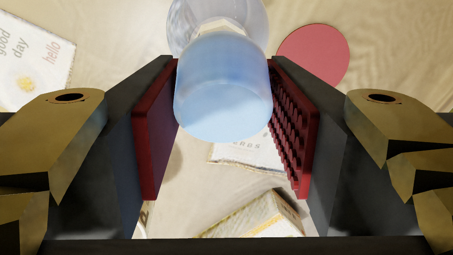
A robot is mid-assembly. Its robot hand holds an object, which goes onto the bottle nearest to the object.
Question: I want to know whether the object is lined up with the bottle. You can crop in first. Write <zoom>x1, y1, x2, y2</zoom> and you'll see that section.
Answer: <zoom>160, 10, 300, 150</zoom>
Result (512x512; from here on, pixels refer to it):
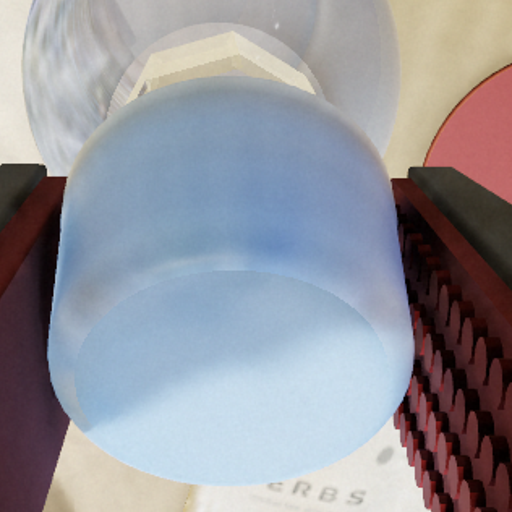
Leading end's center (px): (228, 216)
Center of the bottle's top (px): (222, 180)
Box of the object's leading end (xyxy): [63, 69, 392, 331]
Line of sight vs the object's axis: 39 degrees
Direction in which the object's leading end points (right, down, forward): [-0.02, -0.77, 0.64]
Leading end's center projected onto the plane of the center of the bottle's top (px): (224, 177)
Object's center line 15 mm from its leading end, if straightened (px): (234, 267)

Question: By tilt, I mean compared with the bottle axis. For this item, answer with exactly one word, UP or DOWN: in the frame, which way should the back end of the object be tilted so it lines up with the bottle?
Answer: UP

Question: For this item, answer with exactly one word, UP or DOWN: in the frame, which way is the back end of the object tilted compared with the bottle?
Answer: DOWN

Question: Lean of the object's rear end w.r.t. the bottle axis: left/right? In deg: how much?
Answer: 1 degree left

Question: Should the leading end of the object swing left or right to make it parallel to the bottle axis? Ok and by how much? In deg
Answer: 1 degree left

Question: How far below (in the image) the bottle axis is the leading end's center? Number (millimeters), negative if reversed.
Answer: -0.3

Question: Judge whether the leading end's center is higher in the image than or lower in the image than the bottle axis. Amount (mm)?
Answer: 0.3 mm higher
